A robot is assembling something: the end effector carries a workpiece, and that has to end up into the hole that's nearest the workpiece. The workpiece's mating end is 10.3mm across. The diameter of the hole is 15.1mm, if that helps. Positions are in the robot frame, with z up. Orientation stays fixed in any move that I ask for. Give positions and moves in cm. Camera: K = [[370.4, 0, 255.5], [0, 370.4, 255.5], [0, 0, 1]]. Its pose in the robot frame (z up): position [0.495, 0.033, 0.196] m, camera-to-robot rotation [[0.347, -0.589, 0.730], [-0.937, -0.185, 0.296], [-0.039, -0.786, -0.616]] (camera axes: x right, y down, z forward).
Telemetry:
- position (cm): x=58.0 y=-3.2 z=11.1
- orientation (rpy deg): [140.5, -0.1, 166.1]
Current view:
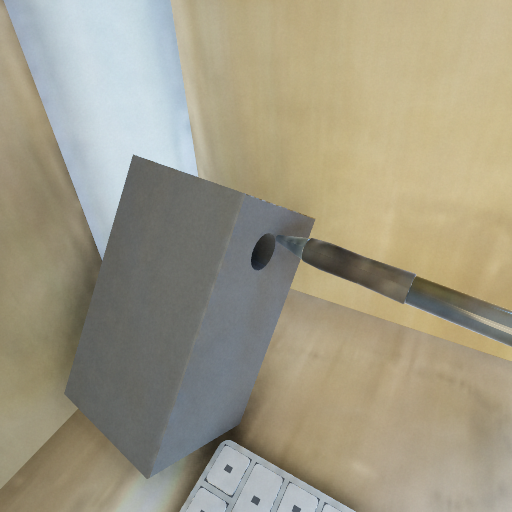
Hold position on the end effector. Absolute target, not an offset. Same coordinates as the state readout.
x=58.0 y=-3.2 z=11.1
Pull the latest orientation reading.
[140.5, -0.1, 166.1]
